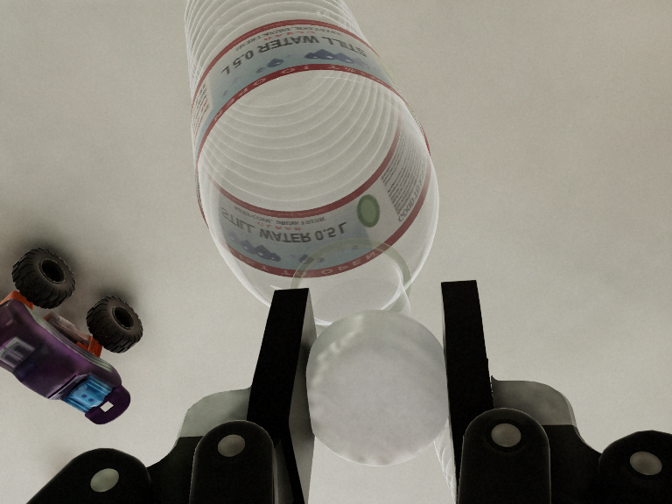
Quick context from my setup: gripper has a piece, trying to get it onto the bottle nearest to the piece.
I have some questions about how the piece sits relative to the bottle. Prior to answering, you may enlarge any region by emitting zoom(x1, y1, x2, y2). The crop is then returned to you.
zoom(220, 254, 470, 504)
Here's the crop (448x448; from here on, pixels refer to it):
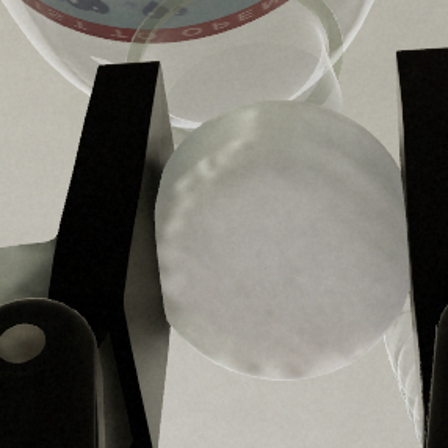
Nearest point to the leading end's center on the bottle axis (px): (281, 216)
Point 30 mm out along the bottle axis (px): (307, 303)
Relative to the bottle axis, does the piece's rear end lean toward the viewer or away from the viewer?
Toward
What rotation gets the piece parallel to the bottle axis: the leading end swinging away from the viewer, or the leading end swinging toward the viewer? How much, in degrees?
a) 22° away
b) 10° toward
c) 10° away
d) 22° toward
d
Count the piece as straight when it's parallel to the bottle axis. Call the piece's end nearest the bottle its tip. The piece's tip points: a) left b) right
b
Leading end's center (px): (282, 219)
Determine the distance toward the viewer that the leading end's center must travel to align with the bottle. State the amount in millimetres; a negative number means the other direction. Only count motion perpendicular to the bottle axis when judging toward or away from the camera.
+0.5
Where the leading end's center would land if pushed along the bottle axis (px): (252, 120)
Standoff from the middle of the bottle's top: 17.1 mm
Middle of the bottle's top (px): (250, 118)
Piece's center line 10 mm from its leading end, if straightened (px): (302, 286)
